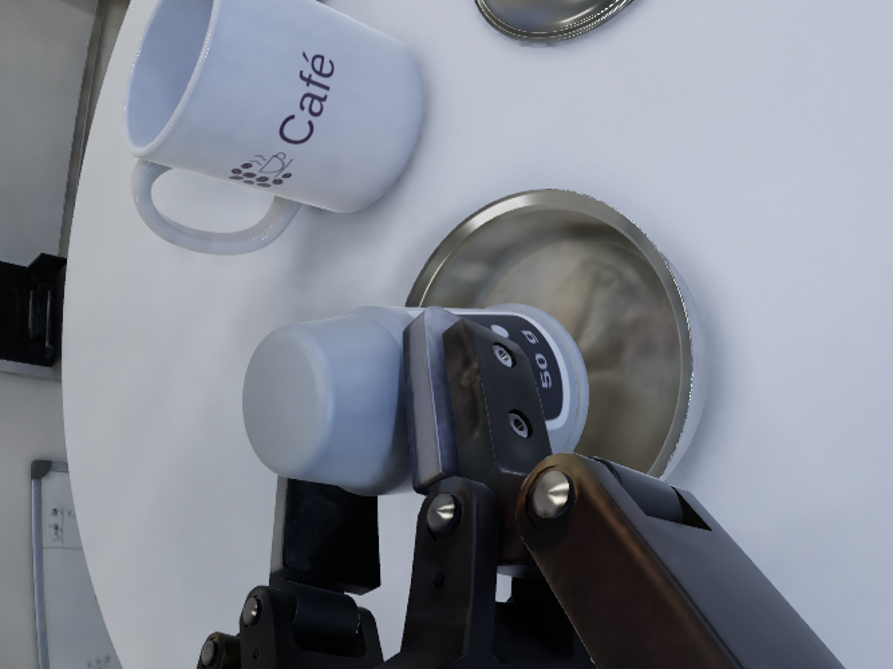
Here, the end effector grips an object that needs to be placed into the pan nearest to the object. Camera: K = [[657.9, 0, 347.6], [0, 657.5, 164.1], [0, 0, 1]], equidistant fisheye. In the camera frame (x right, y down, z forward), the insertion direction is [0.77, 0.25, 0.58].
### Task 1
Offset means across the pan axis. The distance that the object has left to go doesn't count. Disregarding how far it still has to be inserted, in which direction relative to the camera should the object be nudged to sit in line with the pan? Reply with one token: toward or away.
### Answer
away

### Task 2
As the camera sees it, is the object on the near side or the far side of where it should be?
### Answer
the near side

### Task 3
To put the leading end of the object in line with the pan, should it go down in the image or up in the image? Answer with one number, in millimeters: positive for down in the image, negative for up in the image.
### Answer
-6.5

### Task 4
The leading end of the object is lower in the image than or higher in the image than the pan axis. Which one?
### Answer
lower

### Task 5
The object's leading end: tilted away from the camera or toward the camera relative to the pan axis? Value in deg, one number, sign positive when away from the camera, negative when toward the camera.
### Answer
0
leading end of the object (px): (512, 395)
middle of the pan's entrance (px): (518, 370)
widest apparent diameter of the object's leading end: 179 px
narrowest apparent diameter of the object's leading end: 146 px
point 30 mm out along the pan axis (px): (442, 366)
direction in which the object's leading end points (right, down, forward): [0.77, 0.22, 0.60]
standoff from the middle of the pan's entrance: 8.4 mm
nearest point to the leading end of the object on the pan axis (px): (499, 369)
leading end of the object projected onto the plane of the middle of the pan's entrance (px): (531, 394)
